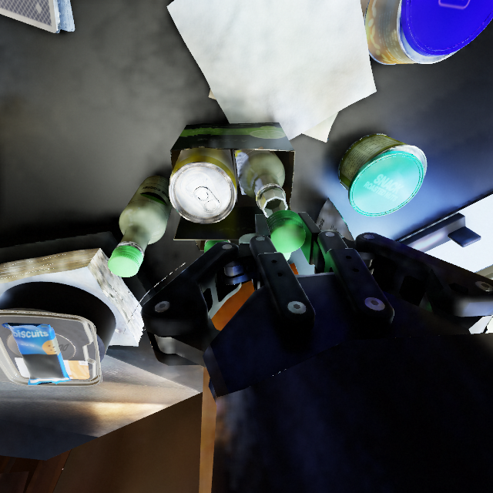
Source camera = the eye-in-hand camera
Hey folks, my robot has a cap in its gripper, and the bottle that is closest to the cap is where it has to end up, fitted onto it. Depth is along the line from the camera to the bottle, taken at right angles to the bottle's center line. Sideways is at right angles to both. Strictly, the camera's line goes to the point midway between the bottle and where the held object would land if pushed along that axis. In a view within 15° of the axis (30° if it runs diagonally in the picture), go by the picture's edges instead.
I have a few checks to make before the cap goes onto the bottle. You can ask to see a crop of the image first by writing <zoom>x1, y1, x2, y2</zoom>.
<zoom>240, 180, 340, 280</zoom>
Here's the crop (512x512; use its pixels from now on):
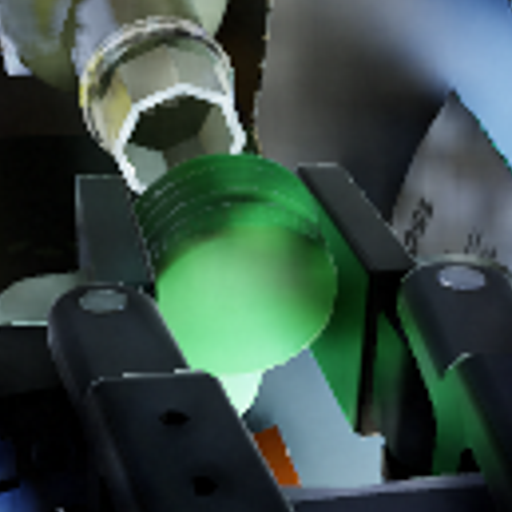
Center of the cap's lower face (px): [216, 227]
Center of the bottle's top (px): [179, 146]
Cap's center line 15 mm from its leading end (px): [236, 297]
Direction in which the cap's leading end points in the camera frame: [-0.05, -0.66, 0.75]
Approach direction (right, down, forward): [-0.10, -0.60, 0.79]
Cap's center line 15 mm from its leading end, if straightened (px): [243, 290]
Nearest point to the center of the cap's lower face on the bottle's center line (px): [219, 241]
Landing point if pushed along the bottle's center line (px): [175, 132]

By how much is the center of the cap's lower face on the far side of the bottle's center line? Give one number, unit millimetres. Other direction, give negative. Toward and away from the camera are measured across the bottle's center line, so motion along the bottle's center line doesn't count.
-2.4

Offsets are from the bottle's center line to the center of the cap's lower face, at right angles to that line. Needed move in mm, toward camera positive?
-2.4 mm
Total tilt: 5°
